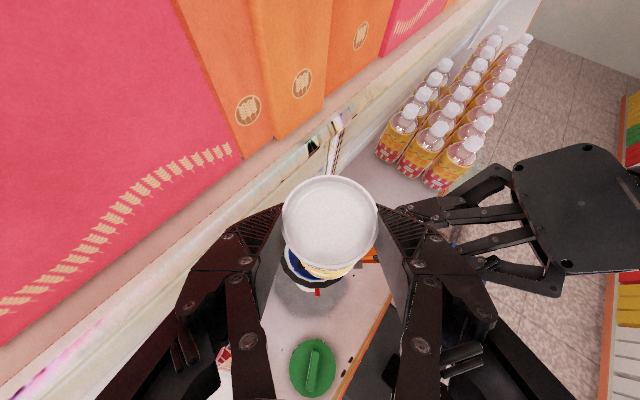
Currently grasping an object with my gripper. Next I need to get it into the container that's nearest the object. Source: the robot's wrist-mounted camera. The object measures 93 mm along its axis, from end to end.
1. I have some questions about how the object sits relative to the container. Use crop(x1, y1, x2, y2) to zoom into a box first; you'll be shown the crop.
crop(230, 170, 370, 310)
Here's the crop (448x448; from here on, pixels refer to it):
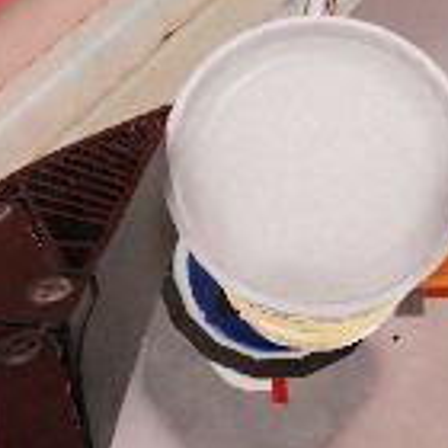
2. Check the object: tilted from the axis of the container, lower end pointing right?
Yes
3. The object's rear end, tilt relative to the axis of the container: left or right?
Left
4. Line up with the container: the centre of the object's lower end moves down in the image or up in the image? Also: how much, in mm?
Up, 0.9 mm
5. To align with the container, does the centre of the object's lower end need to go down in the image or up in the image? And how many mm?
Up, 0.9 mm
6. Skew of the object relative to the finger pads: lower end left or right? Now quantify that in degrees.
Left, 0.1°
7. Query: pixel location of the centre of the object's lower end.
[313, 249]
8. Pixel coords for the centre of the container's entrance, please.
[276, 248]
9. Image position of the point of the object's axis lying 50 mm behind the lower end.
[315, 208]
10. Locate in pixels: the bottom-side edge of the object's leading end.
[314, 351]
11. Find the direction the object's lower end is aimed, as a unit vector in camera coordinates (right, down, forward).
[0.02, 0.41, 0.91]
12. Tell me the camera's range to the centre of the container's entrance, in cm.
22.5 cm
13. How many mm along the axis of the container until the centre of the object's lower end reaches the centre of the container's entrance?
Hard to tell from nearly end-on: probably 0 to 17 mm. A side view would help.
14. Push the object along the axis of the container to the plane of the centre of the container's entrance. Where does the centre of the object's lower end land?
[312, 251]
